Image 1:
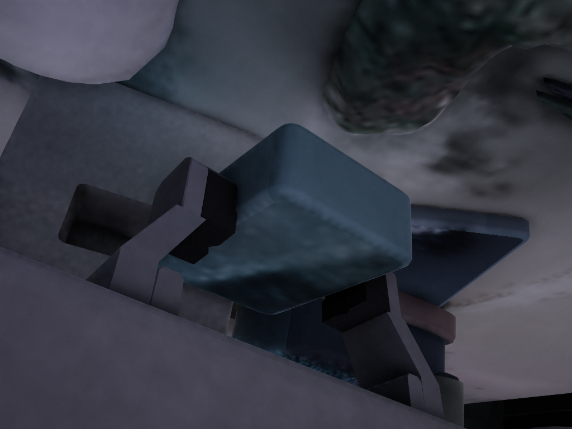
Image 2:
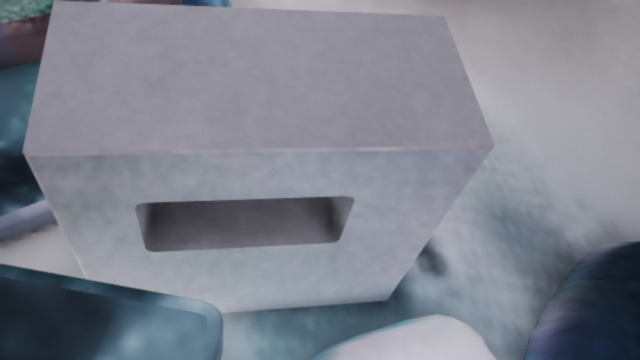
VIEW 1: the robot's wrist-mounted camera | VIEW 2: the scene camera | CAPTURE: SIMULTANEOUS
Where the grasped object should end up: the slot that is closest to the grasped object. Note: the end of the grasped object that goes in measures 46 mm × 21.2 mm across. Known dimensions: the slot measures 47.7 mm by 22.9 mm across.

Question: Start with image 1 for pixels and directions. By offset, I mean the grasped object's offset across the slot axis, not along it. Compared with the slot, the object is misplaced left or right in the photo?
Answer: Right

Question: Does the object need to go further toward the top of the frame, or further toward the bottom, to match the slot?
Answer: Further toward the top

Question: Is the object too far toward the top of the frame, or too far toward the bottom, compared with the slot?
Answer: Too far toward the bottom

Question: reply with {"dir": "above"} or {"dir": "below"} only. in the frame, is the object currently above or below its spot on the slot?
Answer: {"dir": "below"}

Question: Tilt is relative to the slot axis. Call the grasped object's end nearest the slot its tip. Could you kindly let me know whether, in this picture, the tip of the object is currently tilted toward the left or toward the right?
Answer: The tip is tilted toward the left.

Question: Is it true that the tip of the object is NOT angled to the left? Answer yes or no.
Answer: no

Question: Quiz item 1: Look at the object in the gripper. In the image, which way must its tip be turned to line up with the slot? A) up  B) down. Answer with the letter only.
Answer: A

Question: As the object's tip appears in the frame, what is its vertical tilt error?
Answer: Tip tilted down
